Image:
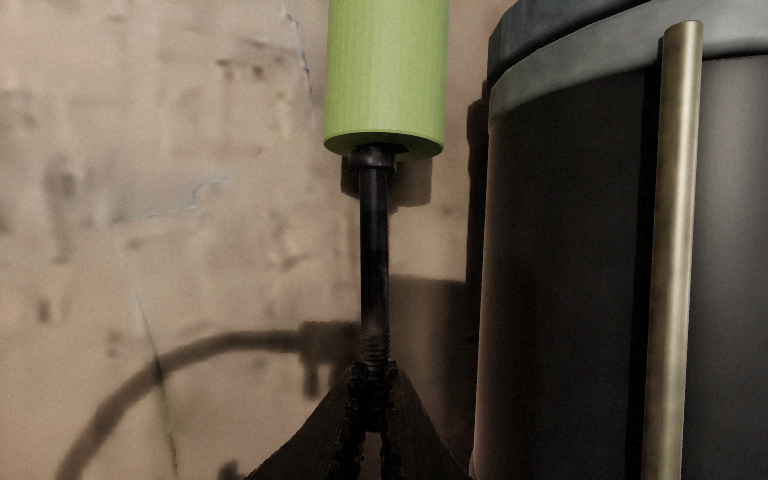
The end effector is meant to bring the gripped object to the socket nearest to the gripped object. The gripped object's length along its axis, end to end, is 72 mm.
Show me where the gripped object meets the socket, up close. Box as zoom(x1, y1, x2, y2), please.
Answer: zoom(300, 130, 510, 340)
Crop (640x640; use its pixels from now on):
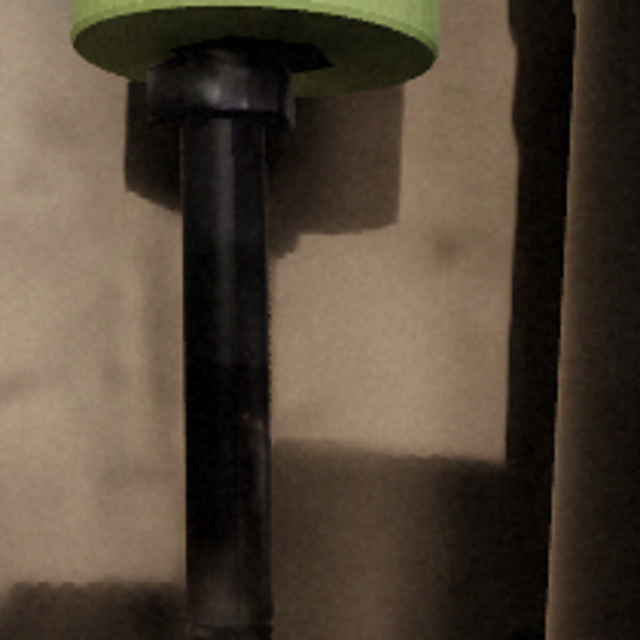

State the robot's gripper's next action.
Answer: Swing the gripped object's tail end 3° left and 3° farther from the camera, pivoting on its leading end. Move the gripped object 2.8 mm right. Then push it straight in.
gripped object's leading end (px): [221, 67]
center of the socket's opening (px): [253, 58]
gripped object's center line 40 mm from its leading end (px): [228, 526]
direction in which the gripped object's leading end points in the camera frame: [-0.02, -1.00, 0.06]
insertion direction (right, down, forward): [0.04, -1.00, 0.01]
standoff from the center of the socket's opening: 1.0 mm
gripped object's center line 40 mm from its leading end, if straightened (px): [202, 522]
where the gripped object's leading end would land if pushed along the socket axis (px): [222, 56]
